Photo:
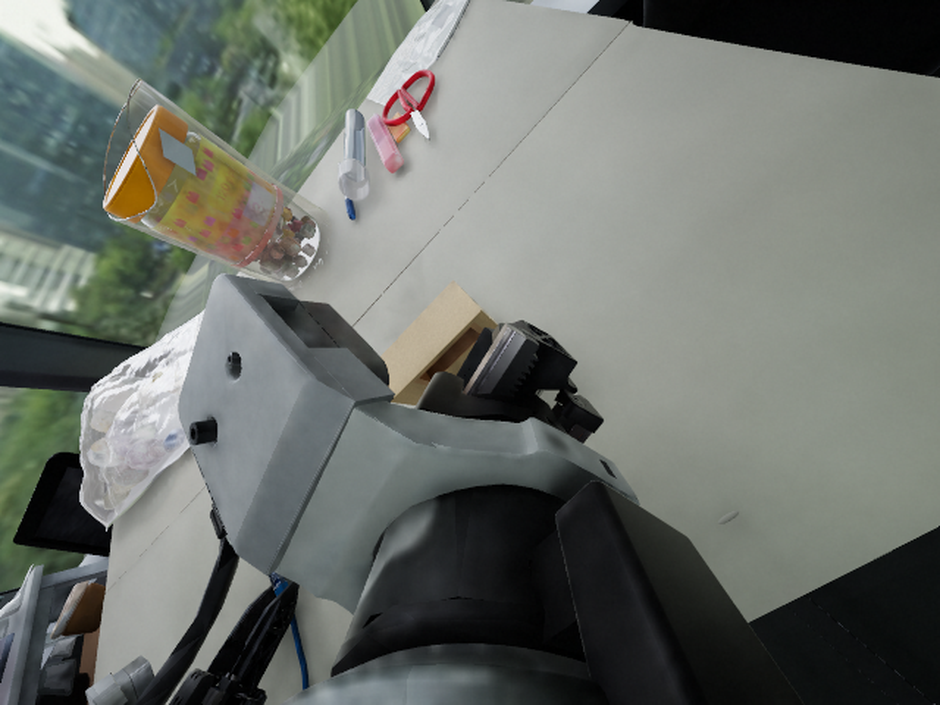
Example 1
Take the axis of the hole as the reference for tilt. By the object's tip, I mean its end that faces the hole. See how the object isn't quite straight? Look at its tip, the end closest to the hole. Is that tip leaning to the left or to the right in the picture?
Left
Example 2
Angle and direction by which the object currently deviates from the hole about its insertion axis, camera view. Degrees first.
13° counterclockwise
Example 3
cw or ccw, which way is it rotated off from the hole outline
ccw
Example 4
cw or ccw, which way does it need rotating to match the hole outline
cw
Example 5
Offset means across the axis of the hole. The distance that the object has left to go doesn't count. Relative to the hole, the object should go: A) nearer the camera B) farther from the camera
B
